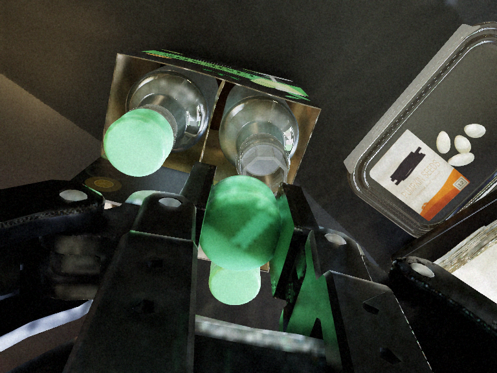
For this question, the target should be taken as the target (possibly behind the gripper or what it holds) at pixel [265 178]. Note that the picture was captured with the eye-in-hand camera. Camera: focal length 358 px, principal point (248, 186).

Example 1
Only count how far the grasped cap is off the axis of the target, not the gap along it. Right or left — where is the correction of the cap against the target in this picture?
Right
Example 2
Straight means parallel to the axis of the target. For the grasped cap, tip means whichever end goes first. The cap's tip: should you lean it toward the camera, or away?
toward
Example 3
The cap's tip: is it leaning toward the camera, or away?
away
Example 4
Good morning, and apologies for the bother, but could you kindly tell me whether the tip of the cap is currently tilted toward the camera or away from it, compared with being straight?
Away
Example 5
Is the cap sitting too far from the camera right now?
No
